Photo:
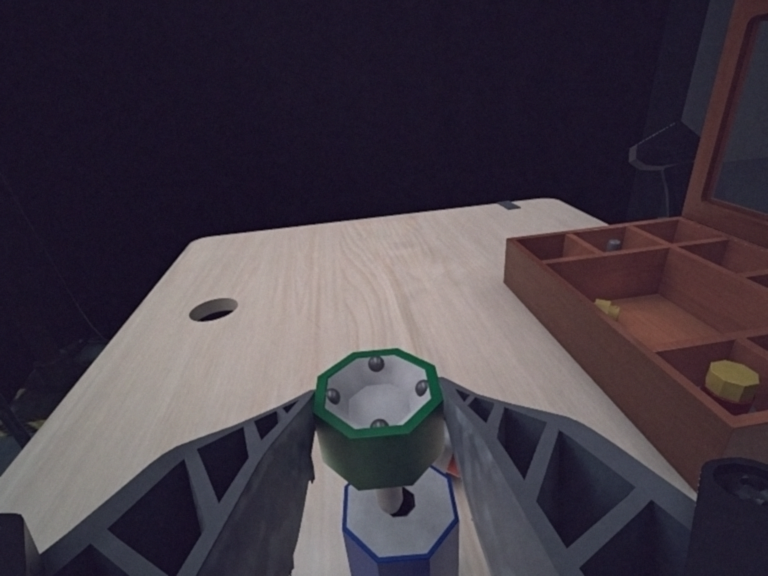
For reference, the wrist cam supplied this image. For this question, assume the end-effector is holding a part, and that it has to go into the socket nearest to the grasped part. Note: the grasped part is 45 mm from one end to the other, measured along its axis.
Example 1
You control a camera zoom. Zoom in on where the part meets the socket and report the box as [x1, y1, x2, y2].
[330, 376, 530, 576]
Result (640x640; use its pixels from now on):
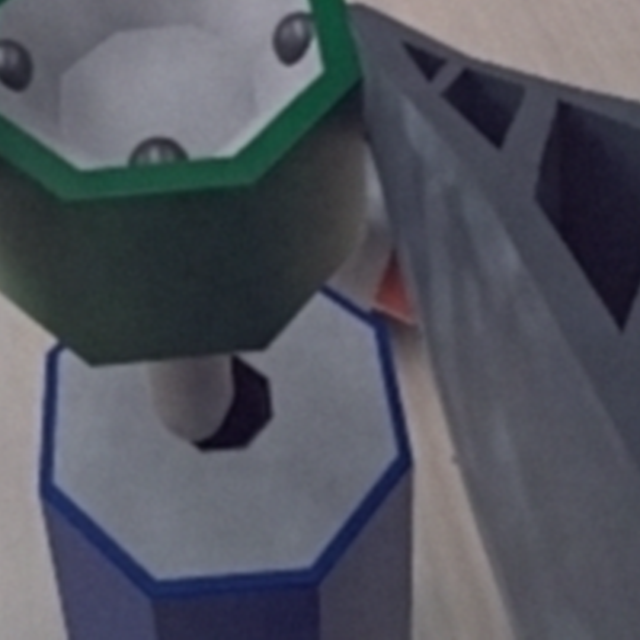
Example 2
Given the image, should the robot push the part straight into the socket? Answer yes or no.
No. Move the part 2.8 mm right and 8.0 mm farther from the camera. Then slide it straight in.
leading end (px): (193, 413)
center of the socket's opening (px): (221, 402)
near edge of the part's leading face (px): (196, 447)
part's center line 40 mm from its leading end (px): (156, 84)
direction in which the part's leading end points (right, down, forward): [0.08, 0.88, 0.47]
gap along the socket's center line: 10.3 mm
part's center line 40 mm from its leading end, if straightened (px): (157, 79)
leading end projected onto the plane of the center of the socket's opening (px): (200, 482)
